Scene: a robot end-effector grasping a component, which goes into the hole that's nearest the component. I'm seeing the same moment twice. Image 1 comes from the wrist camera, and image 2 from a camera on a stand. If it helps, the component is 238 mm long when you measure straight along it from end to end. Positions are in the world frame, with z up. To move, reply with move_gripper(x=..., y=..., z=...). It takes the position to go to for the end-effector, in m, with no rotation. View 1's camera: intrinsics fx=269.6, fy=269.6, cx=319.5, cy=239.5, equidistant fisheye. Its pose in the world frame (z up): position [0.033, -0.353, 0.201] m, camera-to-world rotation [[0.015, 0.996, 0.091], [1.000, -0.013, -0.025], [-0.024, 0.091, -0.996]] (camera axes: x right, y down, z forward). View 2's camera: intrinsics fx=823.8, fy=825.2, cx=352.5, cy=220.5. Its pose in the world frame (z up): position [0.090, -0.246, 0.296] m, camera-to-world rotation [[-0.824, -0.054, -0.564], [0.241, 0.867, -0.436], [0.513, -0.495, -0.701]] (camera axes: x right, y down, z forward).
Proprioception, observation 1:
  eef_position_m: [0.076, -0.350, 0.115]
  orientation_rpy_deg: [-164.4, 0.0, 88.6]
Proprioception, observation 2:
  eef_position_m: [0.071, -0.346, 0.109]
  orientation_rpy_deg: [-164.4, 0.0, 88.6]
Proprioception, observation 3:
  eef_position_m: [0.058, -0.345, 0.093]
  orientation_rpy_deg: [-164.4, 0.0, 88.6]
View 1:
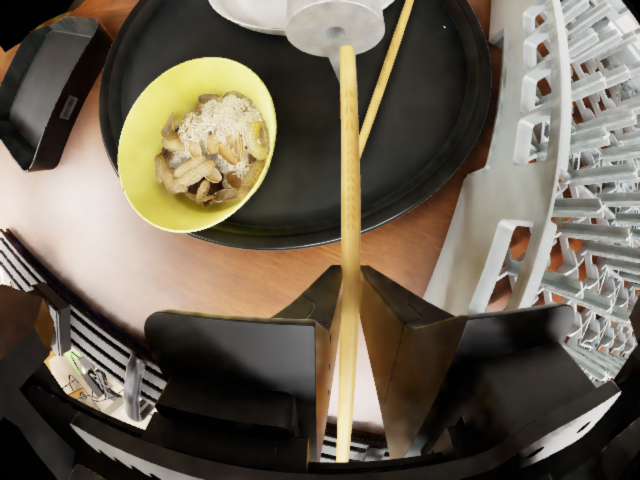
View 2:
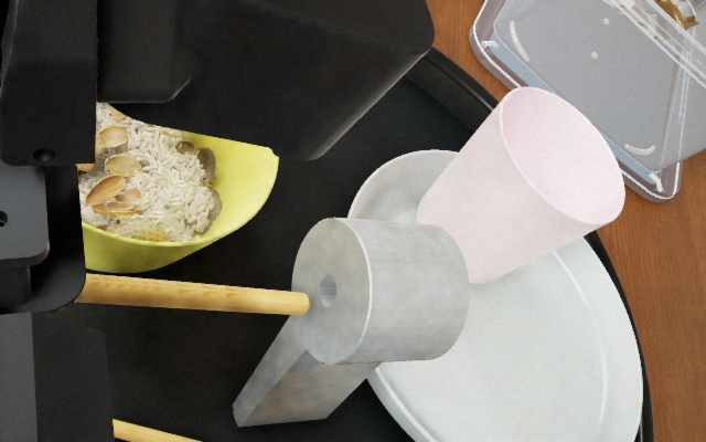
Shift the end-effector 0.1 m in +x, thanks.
move_gripper(x=0.158, y=-0.345, z=0.093)

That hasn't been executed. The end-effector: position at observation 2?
[0.071, -0.346, 0.109]

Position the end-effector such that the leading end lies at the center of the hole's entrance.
move_gripper(x=0.048, y=-0.350, z=0.093)
